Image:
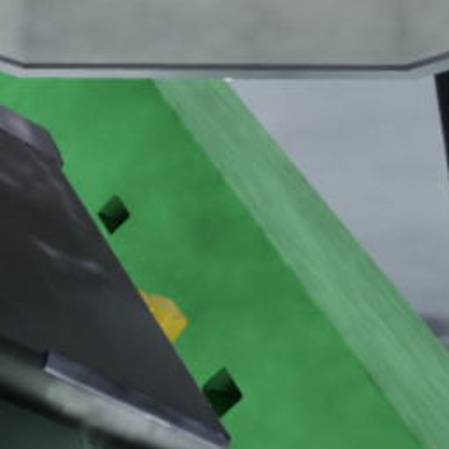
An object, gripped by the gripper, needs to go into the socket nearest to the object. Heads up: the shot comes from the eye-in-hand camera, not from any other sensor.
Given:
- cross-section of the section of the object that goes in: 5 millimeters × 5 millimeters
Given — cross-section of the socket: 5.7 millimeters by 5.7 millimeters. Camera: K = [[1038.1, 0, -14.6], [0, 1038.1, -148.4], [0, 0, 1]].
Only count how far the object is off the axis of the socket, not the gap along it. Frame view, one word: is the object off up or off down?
up

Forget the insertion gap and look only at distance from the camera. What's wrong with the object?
Too far from the camera.

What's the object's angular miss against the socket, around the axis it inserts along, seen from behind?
8 degrees counterclockwise

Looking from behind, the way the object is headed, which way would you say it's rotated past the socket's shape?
Counterclockwise.
